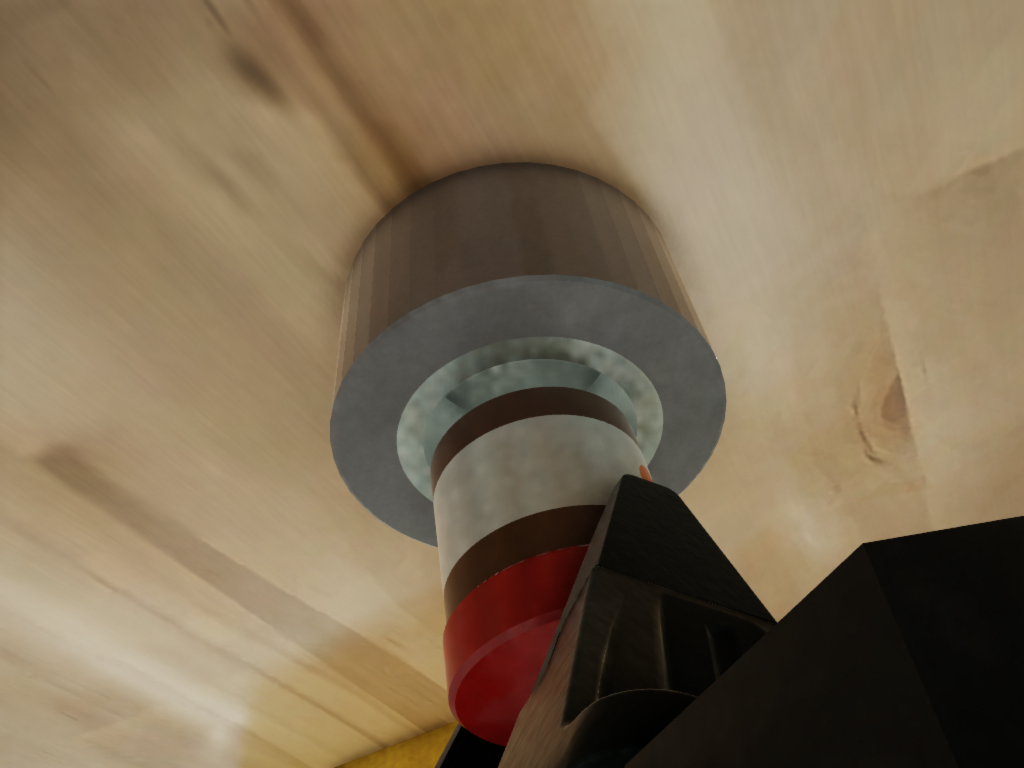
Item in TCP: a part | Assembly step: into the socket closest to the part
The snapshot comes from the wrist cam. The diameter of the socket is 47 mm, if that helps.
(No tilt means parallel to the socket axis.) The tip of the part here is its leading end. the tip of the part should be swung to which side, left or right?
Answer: right

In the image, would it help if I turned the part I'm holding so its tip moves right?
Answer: Yes

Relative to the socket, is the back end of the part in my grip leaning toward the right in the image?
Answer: Yes
